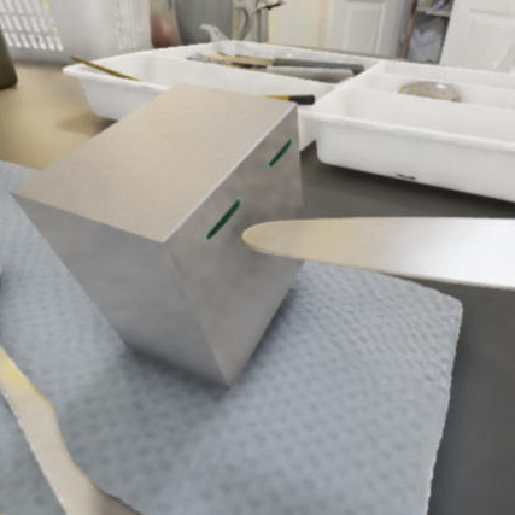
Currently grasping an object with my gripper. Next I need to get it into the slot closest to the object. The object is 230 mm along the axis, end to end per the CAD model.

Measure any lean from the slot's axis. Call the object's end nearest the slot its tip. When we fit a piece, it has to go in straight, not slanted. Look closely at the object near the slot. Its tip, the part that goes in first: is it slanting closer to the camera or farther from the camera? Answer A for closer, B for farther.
B
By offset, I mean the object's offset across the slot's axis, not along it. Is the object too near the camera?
No
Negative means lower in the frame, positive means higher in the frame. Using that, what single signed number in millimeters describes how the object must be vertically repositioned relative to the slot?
+2.2 mm
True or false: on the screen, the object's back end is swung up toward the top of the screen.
True
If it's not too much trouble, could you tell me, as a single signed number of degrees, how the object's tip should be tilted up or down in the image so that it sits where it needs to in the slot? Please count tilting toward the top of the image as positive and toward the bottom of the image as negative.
+12°
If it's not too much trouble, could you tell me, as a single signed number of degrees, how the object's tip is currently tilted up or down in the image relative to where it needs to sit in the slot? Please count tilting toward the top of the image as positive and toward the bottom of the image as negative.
-12°
